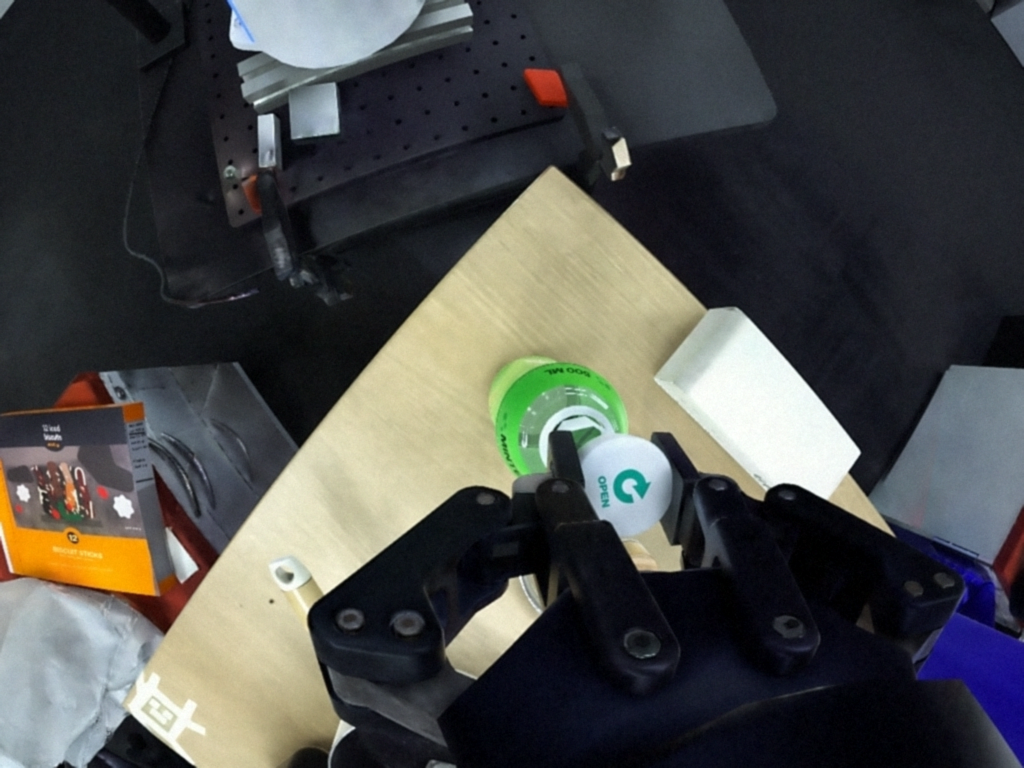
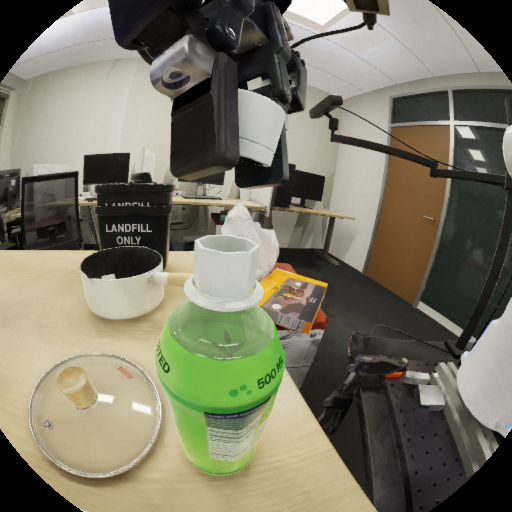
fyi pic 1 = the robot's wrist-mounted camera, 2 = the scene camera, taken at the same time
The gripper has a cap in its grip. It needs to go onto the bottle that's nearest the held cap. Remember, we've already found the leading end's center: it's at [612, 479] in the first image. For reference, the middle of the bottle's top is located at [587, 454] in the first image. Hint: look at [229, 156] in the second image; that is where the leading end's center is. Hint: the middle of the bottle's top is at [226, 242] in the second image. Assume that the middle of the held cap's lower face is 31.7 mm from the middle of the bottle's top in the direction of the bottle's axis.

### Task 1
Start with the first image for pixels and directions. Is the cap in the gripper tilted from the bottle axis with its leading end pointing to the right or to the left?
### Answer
right

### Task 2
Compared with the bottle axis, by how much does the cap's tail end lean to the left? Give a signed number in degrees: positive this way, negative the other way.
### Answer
4

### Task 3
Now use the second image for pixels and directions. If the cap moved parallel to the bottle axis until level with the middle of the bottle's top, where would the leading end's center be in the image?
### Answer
[220, 242]

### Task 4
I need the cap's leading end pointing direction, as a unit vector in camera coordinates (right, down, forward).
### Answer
[-0.28, 0.90, 0.33]

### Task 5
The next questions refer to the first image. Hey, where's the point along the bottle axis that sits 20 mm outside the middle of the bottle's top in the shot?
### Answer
[599, 465]

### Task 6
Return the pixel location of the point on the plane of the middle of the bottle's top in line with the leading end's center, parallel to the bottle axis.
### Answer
[591, 458]

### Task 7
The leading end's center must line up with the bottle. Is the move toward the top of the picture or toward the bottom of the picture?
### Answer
up

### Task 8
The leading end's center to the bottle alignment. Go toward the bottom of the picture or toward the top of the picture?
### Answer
up

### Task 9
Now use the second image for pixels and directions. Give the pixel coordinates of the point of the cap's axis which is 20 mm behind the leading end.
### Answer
[245, 105]

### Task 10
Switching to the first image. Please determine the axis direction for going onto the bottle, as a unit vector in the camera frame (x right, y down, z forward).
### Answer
[-0.06, -0.07, 1.00]

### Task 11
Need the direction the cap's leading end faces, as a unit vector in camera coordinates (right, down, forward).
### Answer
[0.00, 0.08, 1.00]

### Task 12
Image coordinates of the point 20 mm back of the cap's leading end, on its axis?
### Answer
[625, 486]

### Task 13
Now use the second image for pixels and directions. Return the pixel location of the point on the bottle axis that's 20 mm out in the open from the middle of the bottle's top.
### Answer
[232, 189]

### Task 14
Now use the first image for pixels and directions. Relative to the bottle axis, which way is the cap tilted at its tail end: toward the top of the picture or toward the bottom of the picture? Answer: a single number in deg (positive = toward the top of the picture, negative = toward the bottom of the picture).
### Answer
9
